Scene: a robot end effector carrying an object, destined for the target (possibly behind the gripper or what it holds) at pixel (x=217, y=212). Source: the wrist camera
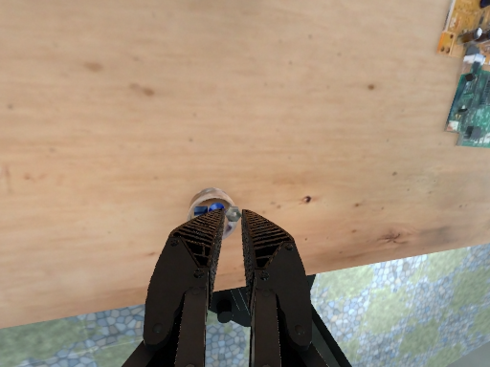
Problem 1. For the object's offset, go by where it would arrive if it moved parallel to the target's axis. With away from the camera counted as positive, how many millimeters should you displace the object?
4 mm

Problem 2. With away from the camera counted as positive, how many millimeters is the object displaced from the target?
-4 mm

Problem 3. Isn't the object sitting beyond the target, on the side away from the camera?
No

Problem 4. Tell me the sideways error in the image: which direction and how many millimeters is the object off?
Right, 13 mm

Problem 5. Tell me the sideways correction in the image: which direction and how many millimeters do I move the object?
Left, 13 mm
